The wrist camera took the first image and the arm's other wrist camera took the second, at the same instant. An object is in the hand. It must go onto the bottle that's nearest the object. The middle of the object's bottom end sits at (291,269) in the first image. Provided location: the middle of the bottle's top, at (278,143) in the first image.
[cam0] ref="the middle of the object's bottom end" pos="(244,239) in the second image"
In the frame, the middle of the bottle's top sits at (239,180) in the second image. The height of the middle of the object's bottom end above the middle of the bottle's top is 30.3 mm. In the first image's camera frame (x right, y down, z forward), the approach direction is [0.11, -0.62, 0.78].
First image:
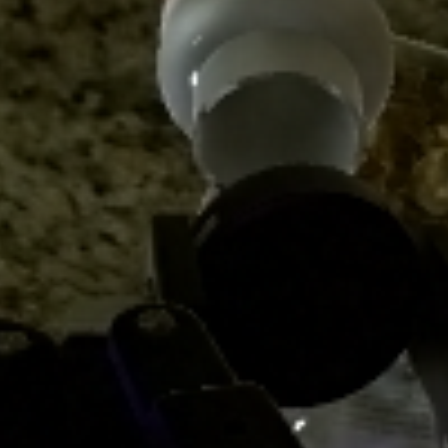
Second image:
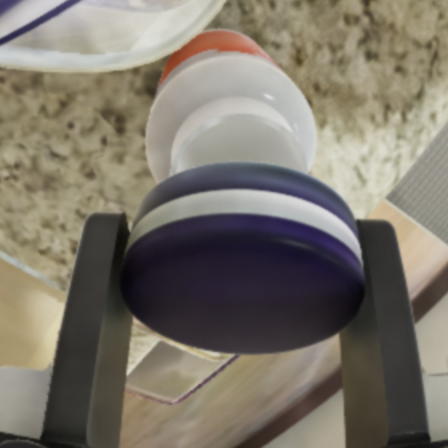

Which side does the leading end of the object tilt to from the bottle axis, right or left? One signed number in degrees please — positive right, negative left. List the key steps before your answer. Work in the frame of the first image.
Leading end at (291,269)
10 mm back along its center line: (302,297)
If it were straight, that would be at (292,313)
The difference has a component of 10.8 px right
At about 6.05 px/mm, that's 10.8 / 6.05 = 1.8 mm
Its tail end leans asin(1.8 / 10) = 10° that way, so its leading end points left
=> -10
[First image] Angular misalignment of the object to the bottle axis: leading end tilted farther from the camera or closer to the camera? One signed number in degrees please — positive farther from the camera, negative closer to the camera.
19
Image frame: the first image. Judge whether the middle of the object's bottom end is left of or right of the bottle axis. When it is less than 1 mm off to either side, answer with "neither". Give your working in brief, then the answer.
Leading end at (291,269), bottle at (278,143)
Gap along the axis ≈ 30.3 mm
Pushed straight on, it lands at (288,156)
Its miss has a component of 9.1 px right
Scale that way ≈ 5.14 px/mm
Offset = 9.1 / 5.14 = 1.8 mm
=> Right
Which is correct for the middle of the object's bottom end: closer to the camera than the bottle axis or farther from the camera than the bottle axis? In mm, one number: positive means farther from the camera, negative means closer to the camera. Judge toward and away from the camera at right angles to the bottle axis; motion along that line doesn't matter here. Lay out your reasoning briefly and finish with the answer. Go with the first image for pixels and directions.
The first image: leading end at (291,269), bottle at (278,143)
The second image: leading end at (244,239), bottle at (239,180)
Let g be the gap along the axis, d the offset away from the first image's camera, and s the offset to the right in the first image
s ≈ 1.8 mm
In the first image it looks 21.8 mm out along the axis: 0.64 g + 0.77 d - 0.01 s = 21.8
In the second image it looks 10.5 mm out along the axis: 0.45 g - 0.89 d - 0.08 s = 10.5
Solving: g = 30.1 mm, d = 3.3 mm
=> 3.3
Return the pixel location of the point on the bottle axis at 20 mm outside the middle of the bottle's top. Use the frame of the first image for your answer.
(280,215)
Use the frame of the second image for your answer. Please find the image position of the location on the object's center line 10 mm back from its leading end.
(242,287)
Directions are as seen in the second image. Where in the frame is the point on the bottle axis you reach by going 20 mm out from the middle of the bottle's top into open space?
(249,223)
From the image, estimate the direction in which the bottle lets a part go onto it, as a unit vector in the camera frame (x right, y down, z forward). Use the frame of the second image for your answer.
[-0.05, -0.39, 0.92]
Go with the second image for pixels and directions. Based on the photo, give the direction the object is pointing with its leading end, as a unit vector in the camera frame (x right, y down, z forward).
[0.09, -0.68, 0.72]
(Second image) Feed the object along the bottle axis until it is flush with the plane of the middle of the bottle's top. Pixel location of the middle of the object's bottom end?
(230,169)
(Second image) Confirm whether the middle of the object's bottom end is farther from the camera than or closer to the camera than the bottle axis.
Closer
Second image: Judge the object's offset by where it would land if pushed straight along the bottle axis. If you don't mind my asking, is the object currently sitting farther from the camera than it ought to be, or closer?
closer
